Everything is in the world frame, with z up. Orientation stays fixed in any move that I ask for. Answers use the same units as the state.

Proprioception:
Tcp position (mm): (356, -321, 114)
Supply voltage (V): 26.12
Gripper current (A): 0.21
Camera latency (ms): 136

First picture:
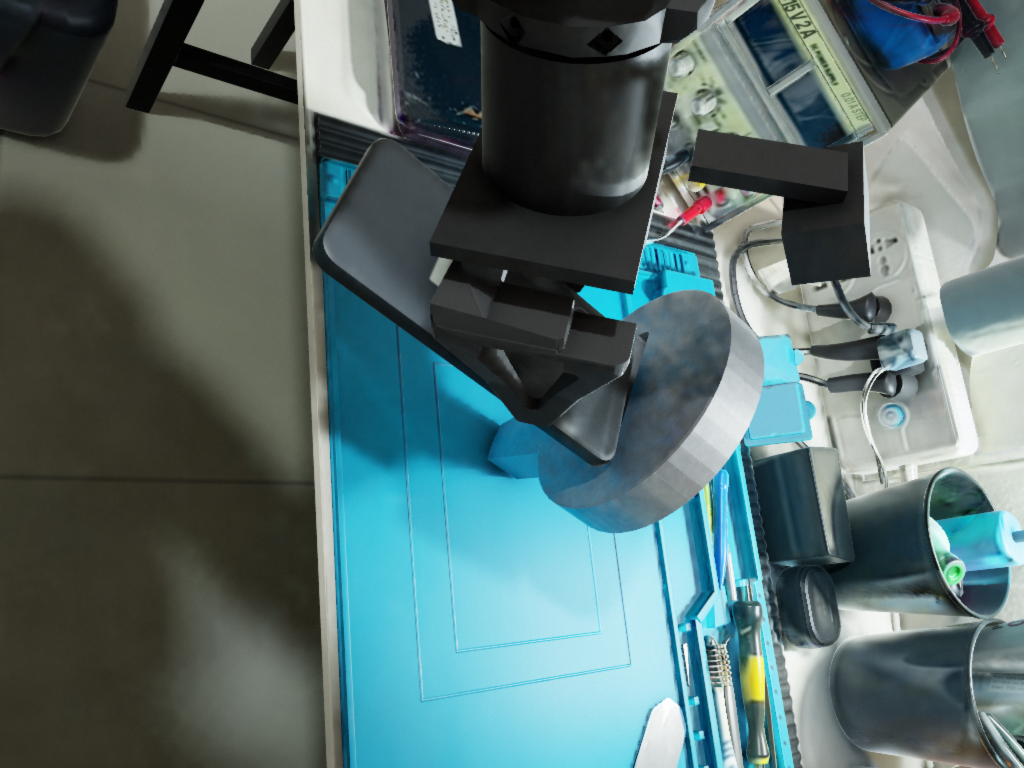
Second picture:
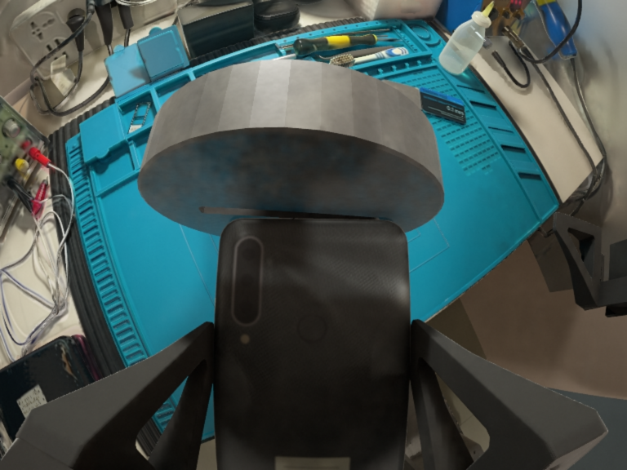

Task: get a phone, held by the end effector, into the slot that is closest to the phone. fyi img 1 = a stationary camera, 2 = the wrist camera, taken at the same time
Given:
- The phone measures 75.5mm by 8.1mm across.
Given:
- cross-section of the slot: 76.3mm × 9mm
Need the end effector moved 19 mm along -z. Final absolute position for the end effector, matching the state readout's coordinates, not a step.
(356, -321, 95)
